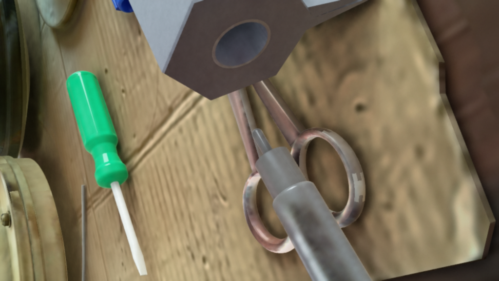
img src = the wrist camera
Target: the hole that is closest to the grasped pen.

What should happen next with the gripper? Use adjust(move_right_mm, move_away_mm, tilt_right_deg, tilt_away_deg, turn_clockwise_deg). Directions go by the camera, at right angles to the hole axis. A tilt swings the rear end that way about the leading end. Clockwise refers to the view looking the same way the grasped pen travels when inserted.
adjust(6.8, -3.2, -1, 0, 0)
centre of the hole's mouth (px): [241, 45]
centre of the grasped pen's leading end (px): [255, 129]
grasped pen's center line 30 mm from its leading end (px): [326, 254]
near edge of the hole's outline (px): [232, 27]
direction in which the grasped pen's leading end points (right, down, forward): [-0.43, -0.78, 0.45]
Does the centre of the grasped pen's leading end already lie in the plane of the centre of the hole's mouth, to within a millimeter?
no
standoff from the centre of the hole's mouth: 19 mm
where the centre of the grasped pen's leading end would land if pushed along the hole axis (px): [220, 67]
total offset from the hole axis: 8 mm
